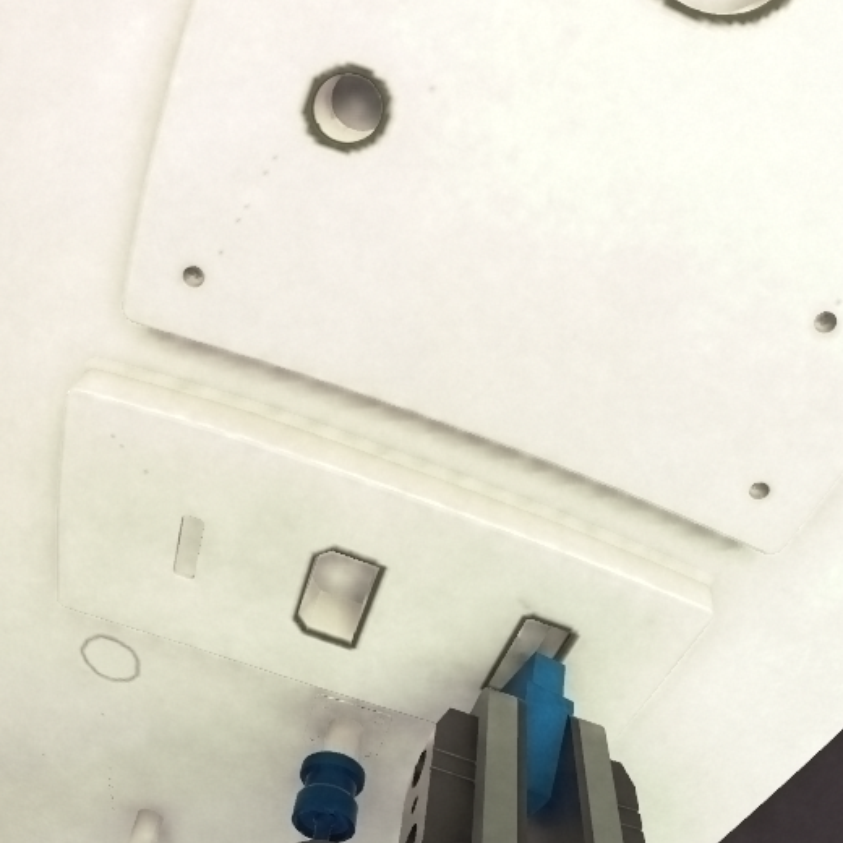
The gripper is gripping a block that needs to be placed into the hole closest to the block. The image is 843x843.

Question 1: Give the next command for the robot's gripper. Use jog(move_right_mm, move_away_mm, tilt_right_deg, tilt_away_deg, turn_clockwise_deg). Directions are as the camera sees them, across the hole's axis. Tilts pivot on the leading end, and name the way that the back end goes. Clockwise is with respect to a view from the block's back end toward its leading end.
jog(0.0, -2.2, 3, -3, -7)
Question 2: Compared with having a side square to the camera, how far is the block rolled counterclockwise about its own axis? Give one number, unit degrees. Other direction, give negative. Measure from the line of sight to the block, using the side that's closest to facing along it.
-25.9
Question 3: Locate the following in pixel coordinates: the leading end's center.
(525, 684)
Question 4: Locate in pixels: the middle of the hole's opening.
(527, 662)
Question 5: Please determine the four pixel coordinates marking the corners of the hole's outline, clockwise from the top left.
(527, 618), (571, 633), (526, 702), (485, 689)
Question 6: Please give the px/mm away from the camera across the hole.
3.8
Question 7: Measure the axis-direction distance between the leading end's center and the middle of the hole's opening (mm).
3.5 mm
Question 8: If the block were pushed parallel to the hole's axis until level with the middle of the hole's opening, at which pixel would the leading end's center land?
(526, 671)
